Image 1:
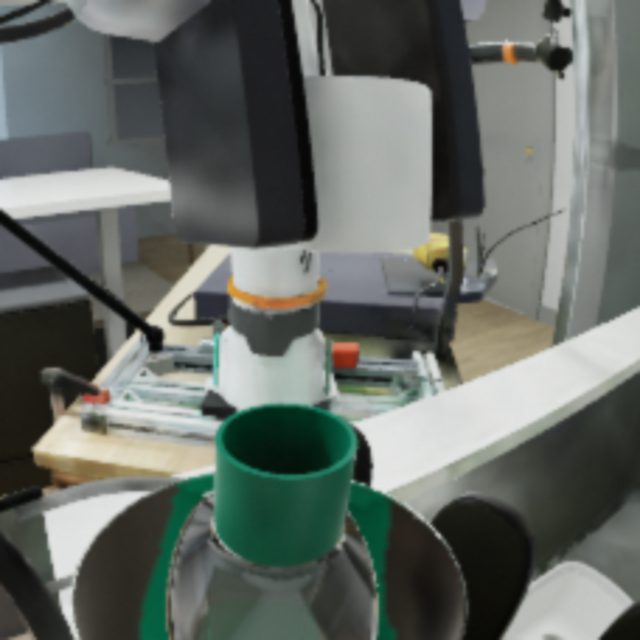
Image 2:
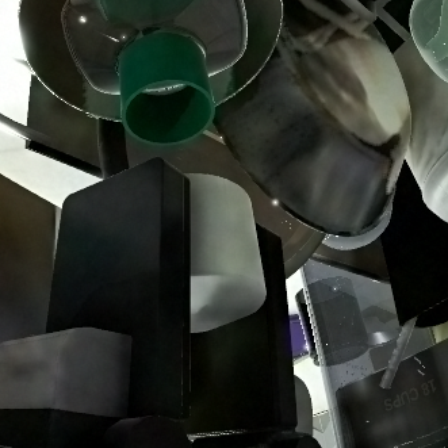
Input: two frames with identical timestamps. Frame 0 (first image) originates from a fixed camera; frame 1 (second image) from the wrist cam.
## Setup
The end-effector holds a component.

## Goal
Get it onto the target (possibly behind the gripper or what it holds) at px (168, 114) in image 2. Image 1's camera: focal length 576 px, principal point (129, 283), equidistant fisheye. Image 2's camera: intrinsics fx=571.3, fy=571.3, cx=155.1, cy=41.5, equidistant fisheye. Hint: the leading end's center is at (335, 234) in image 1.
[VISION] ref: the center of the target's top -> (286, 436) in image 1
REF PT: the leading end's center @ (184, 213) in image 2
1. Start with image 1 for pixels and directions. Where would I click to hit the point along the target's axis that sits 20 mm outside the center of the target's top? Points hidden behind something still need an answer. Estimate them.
(293, 301)
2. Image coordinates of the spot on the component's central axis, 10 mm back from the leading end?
(335, 152)
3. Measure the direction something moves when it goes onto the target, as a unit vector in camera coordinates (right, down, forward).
[0.06, 0.96, 0.29]
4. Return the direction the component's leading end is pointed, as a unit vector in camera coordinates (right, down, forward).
[0.04, 0.97, 0.25]
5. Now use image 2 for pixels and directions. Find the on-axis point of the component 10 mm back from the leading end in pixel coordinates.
(188, 263)
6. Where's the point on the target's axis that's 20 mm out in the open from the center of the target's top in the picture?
(179, 190)
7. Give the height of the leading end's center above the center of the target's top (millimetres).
29
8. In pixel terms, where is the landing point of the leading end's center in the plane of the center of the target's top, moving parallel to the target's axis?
(167, 98)
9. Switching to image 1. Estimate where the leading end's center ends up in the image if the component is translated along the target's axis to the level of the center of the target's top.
(322, 438)
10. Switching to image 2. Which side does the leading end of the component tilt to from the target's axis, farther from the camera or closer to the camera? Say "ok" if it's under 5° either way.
ok
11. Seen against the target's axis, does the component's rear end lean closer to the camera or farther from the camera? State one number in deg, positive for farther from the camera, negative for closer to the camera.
-0.5
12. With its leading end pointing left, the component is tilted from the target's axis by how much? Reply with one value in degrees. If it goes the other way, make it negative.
-2.5
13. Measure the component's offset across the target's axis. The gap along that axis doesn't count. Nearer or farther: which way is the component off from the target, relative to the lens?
Nearer
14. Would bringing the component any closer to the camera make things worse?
Yes
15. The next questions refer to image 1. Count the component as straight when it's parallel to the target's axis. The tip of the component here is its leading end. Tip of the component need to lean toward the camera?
No
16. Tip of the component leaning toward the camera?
Yes
